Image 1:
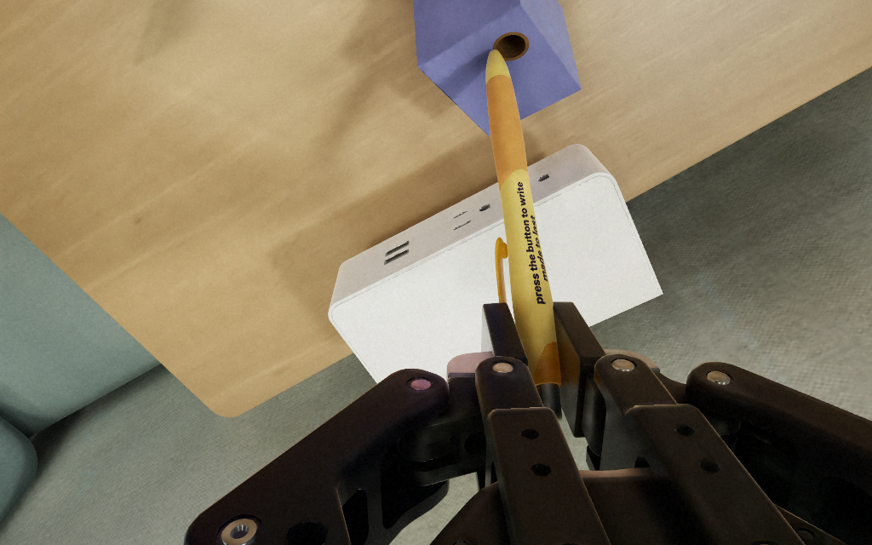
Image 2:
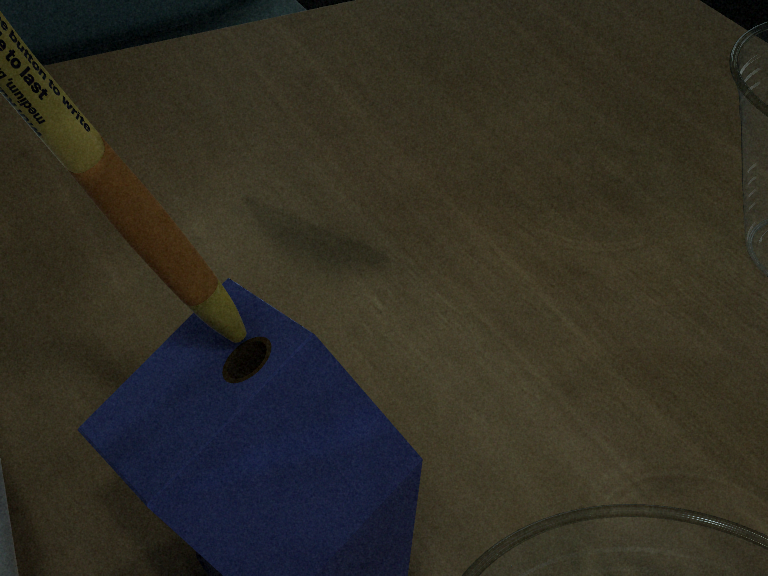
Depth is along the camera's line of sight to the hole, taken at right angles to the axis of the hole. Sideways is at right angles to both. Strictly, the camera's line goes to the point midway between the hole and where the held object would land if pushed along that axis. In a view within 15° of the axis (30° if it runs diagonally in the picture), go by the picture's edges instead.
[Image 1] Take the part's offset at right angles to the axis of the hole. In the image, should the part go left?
No
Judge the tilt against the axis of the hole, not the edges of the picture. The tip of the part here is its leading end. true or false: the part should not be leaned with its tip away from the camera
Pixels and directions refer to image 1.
true
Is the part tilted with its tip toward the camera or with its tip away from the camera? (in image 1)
It's tilted 2° with its tip away from the camera.
